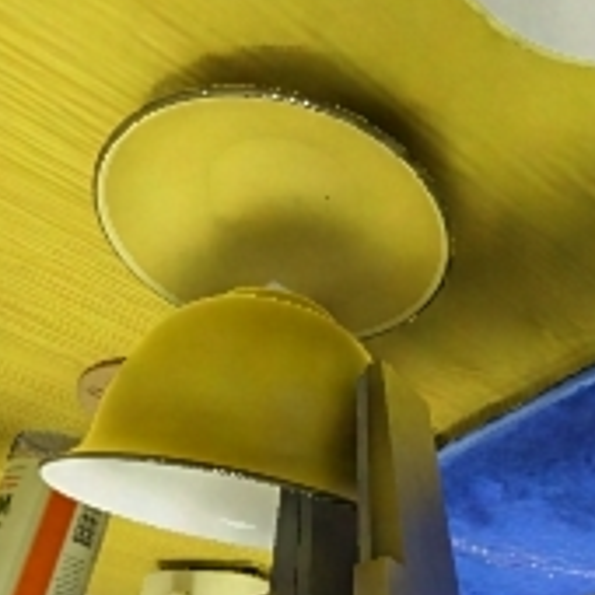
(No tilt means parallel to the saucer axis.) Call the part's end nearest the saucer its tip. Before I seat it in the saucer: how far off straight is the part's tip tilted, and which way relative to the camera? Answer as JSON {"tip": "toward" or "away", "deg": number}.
{"tip": "toward", "deg": 8}

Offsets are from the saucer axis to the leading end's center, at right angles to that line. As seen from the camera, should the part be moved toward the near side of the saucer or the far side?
near

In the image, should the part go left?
Yes
